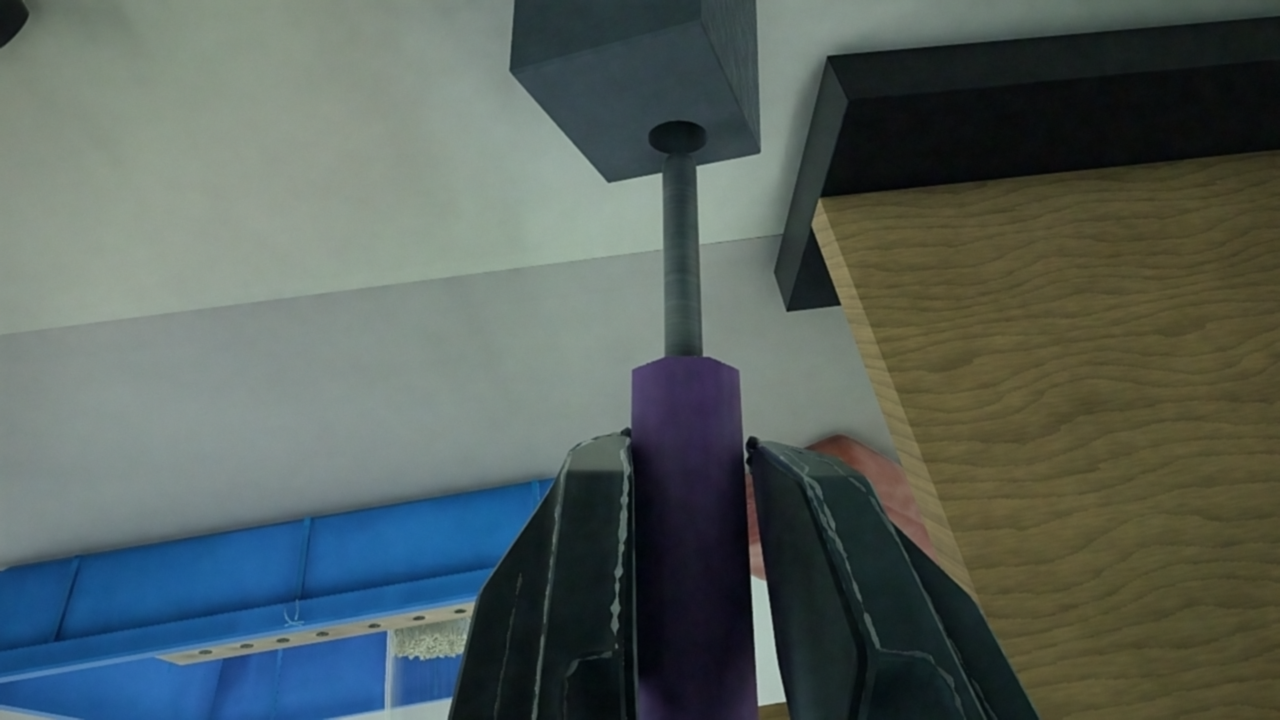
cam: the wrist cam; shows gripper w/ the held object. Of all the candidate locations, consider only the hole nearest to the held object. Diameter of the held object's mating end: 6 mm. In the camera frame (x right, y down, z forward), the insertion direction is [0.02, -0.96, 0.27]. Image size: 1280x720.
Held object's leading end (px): (679, 155)
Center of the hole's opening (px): (678, 138)
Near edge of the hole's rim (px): (678, 120)
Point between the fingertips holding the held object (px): (683, 446)
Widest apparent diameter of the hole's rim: 60 px
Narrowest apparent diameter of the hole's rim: 34 px
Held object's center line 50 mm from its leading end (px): (685, 426)
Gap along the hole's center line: 3.2 mm
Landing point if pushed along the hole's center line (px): (679, 139)
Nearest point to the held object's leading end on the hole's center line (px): (678, 154)
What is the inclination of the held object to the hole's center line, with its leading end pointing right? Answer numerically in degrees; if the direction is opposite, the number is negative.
-1
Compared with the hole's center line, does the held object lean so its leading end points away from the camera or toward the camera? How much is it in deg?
Away, 8°
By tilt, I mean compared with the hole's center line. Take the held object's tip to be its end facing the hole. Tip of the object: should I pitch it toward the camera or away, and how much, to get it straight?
Toward, 8°
